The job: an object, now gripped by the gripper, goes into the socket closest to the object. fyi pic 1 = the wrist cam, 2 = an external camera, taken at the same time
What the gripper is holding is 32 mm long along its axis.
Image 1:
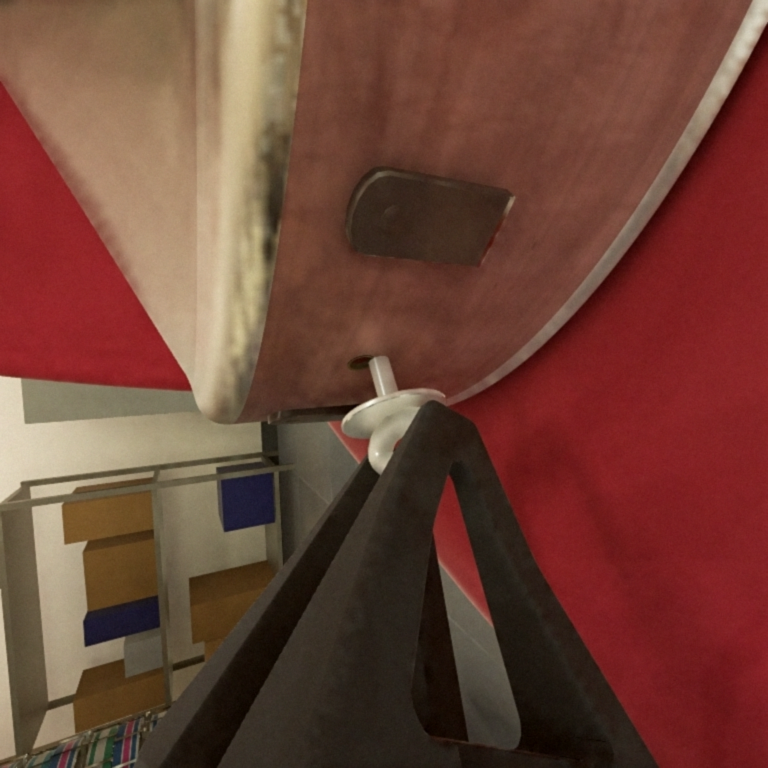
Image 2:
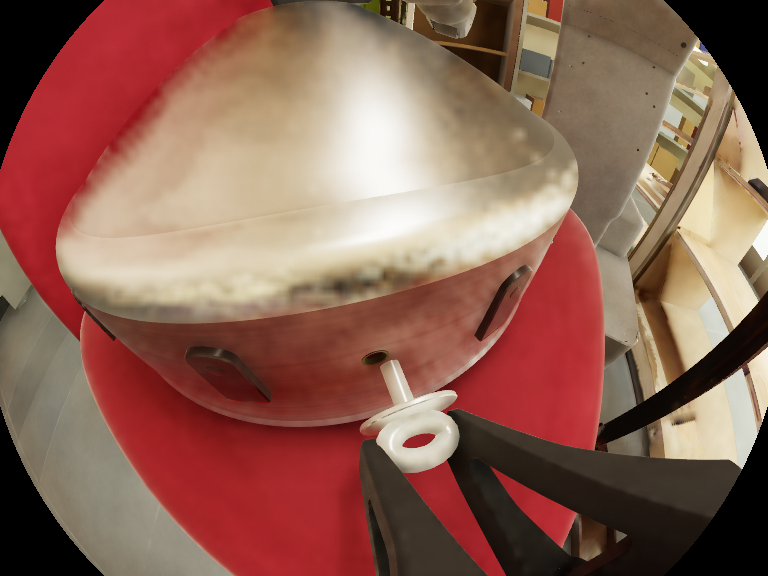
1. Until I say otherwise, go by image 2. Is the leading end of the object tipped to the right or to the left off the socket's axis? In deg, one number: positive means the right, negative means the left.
-1
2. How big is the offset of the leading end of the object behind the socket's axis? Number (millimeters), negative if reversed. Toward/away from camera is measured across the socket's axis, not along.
+3.8
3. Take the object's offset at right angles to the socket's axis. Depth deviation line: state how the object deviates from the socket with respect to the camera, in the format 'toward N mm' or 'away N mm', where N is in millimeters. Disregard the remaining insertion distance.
away 3.8 mm
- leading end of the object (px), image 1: [378, 361]
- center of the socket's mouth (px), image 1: [361, 363]
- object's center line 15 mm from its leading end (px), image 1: [393, 412]
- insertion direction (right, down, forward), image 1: [-0.25, -0.89, 0.39]
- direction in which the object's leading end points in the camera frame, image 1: [-0.25, -0.88, 0.40]
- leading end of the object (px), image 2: [389, 364]
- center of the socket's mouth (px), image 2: [375, 358]
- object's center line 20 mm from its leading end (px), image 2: [414, 429]
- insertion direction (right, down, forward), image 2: [-0.31, -0.73, 0.61]
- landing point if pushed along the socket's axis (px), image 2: [387, 360]
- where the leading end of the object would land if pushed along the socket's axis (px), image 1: [377, 356]
